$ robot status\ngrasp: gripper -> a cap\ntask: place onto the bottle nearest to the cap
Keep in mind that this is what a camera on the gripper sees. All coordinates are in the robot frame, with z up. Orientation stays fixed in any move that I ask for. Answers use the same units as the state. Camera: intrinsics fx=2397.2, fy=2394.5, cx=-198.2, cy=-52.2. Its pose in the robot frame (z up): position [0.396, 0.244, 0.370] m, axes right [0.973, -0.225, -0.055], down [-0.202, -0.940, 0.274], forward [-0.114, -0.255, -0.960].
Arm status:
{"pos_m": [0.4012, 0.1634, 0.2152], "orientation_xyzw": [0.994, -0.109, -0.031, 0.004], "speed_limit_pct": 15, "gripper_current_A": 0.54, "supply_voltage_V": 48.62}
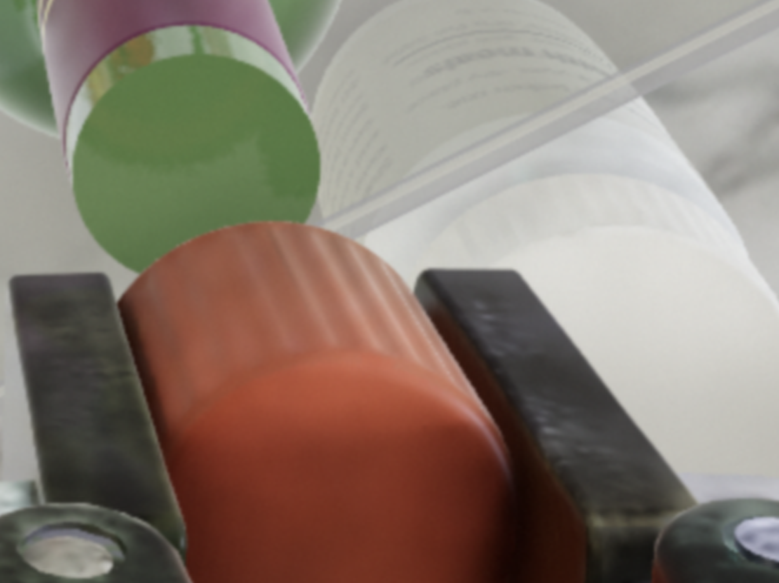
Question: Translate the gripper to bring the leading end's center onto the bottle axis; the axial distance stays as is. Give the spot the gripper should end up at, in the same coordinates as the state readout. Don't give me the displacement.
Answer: [0.4006, 0.1652, 0.2152]
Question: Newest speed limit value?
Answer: 15%
